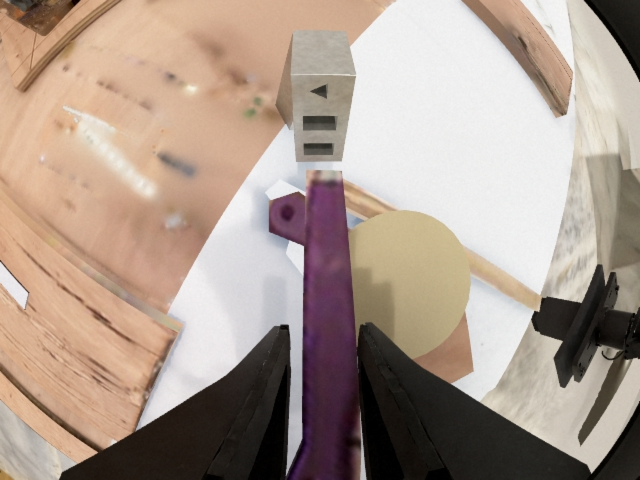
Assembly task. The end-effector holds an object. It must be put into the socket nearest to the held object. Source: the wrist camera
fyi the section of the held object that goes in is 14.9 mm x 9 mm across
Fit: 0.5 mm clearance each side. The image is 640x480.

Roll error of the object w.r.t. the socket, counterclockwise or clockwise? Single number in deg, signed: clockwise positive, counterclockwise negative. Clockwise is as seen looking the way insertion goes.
-3.0
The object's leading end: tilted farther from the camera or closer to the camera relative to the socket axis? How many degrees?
5.0 deg closer
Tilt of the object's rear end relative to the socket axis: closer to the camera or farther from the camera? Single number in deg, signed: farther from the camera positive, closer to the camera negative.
5.0
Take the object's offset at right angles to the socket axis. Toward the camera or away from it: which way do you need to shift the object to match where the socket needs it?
Away
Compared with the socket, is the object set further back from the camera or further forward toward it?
Further forward
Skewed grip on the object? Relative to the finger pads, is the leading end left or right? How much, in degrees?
0.6 deg left
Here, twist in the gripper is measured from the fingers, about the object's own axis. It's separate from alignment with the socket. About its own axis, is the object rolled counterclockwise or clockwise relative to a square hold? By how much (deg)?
0.4 deg counterclockwise
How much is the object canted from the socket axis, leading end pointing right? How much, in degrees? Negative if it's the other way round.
1.1
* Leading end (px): (324, 174)
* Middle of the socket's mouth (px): (319, 123)
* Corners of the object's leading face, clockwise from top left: (306, 169), (341, 168), (340, 179), (307, 180)
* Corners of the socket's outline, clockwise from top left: (302, 116), (337, 115), (336, 130), (303, 130)
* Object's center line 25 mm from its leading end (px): (325, 234)
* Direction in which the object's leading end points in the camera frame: [-0.02, -0.96, 0.26]
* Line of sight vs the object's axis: 61.3 deg
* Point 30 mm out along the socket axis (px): (322, 175)
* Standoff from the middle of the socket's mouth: 3.1 cm
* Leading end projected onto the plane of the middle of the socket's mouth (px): (320, 120)
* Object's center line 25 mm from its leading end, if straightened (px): (327, 232)
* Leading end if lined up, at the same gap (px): (322, 177)
